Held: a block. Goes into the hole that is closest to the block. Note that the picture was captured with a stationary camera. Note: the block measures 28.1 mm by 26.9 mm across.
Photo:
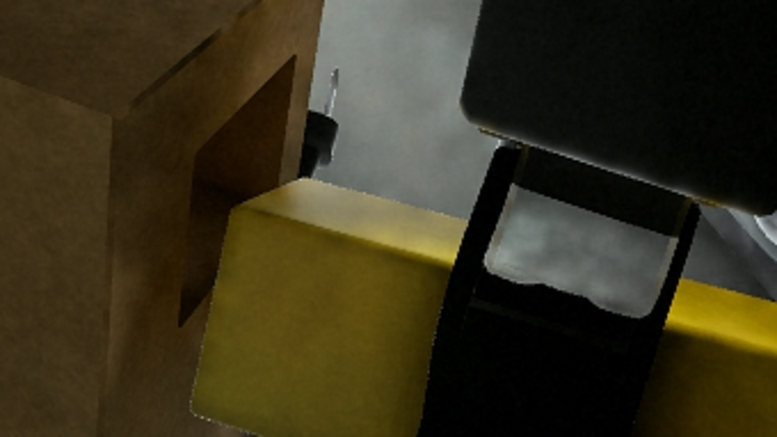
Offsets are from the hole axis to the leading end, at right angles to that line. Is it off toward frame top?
No

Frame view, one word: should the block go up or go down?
up

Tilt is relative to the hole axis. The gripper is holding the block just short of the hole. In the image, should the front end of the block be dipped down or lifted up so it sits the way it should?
up

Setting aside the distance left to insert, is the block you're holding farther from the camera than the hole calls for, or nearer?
Nearer

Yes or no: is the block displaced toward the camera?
Yes

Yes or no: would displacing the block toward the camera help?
No
